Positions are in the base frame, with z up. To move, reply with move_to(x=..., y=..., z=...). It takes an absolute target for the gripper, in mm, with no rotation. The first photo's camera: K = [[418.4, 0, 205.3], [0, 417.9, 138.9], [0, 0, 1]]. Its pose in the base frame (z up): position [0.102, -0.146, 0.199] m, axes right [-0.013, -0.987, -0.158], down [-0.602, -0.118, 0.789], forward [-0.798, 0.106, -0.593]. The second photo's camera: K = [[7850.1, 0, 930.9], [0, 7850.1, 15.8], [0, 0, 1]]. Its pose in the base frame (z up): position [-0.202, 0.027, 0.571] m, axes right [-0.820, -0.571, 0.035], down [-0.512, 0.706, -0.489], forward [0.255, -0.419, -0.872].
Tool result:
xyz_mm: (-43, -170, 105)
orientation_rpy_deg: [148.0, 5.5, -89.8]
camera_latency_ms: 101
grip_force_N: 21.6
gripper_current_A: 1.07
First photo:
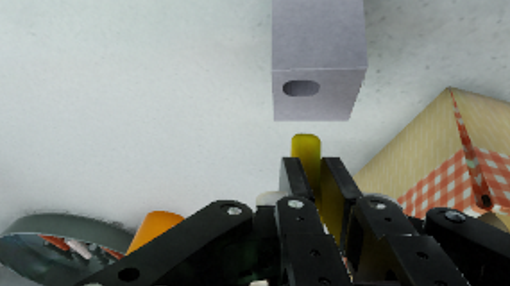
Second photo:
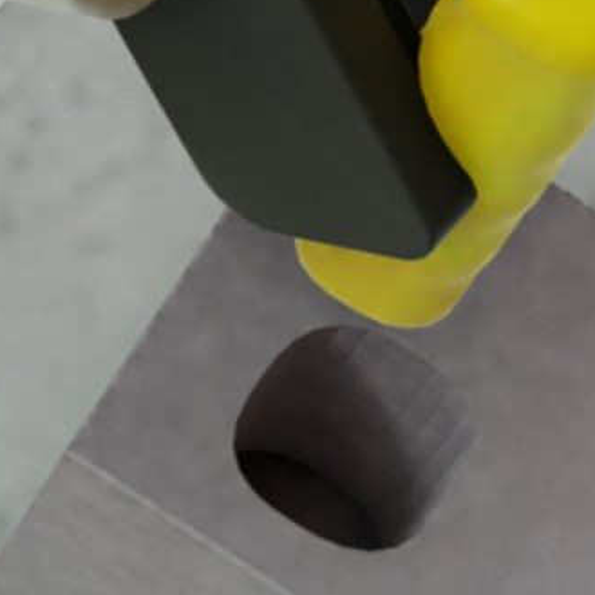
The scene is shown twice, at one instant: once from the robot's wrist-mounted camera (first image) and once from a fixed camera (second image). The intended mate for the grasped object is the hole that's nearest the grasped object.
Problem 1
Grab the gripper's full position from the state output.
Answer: (-43, -170, 105)
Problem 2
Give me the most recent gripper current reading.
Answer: 1.07 A
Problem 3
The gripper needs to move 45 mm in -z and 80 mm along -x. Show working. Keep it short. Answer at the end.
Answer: Now at (-43, -170, 105)
Move by (-80, 0, -45)
x: -43 - 80 = -123
y: -170 + 0 = -170
z: 105 - 45 = 60
So: move_to(x=-123, y=-170, z=60)
